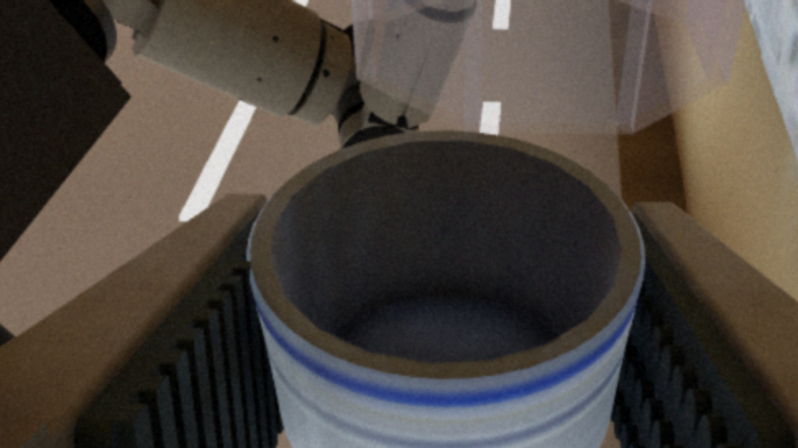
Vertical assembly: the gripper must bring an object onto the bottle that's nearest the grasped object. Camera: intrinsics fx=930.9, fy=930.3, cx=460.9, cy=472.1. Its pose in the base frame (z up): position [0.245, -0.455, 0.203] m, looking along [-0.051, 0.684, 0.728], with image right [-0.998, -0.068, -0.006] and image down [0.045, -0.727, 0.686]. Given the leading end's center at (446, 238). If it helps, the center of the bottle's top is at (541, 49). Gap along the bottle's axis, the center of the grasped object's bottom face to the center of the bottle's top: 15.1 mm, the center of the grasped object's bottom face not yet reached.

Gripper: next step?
Swing the object's back end 5° nearer to the camera, pivoting on its leading end. Shift the object 7.1 mm to the right and 2.2 mm further from the camera. Then slide it straight on.

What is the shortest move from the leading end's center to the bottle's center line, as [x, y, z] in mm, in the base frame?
[-7.3, 1.5, 0.0]

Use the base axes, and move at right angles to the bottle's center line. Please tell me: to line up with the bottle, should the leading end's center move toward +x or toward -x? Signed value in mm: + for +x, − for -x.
-7.3

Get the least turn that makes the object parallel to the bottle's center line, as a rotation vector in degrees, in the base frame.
[5, 0, 0]

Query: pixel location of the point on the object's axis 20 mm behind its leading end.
(446, 398)

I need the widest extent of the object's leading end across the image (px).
399 px

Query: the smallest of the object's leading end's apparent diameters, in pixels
254 px

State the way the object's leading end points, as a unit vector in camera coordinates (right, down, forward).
[0.01, -0.62, -0.79]

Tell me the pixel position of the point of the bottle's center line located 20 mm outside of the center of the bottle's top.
(525, 273)

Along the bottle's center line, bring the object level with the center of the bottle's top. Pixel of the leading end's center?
(445, 59)

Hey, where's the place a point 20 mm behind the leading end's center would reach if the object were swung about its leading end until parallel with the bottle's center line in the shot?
(447, 410)
